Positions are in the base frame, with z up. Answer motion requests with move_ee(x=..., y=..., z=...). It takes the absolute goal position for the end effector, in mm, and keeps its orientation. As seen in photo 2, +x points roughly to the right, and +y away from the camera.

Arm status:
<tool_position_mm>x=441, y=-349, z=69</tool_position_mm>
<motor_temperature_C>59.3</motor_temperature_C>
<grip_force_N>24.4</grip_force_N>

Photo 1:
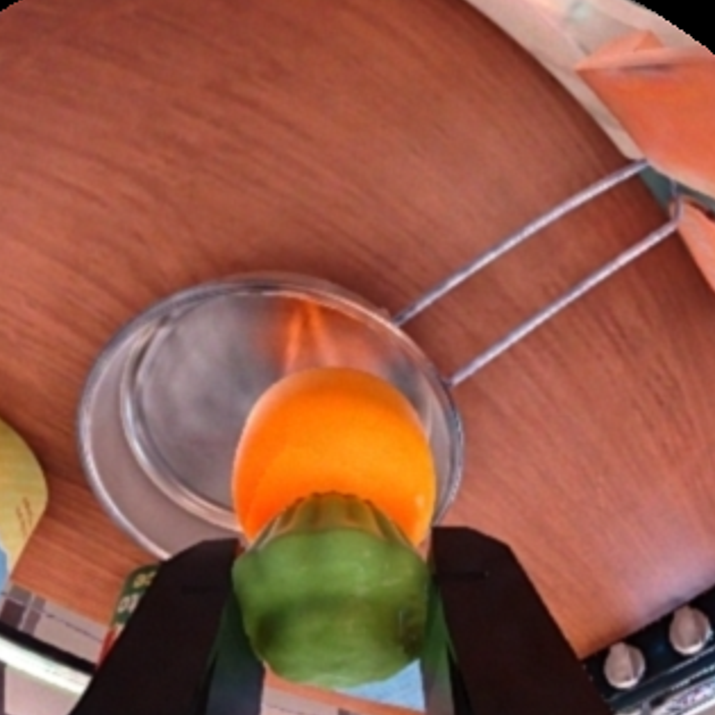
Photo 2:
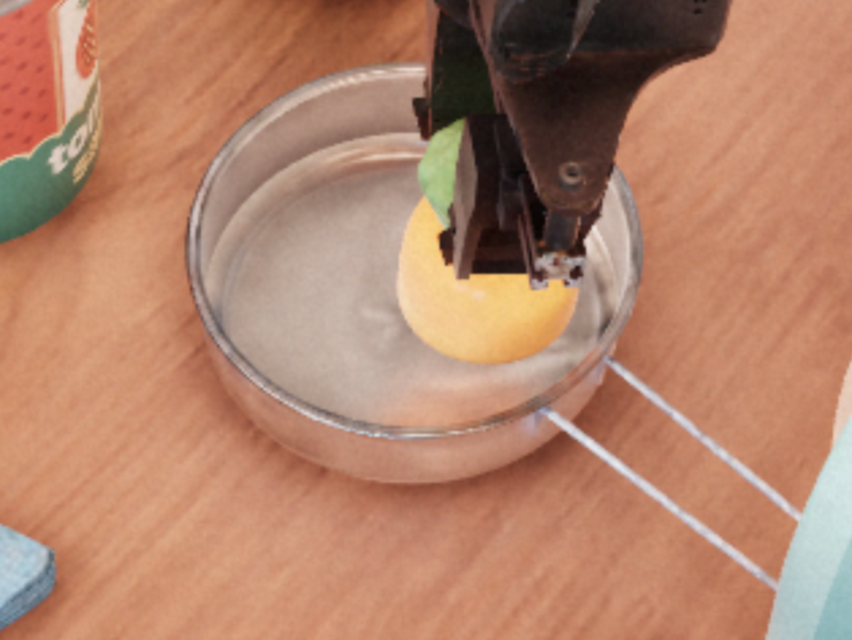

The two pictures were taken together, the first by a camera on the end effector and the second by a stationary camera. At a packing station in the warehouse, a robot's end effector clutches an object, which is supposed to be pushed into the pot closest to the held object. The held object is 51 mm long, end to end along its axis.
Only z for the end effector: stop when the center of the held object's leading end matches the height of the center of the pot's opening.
move_ee(x=441, y=-349, z=63)

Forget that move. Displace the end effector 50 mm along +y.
move_ee(x=441, y=-299, z=69)
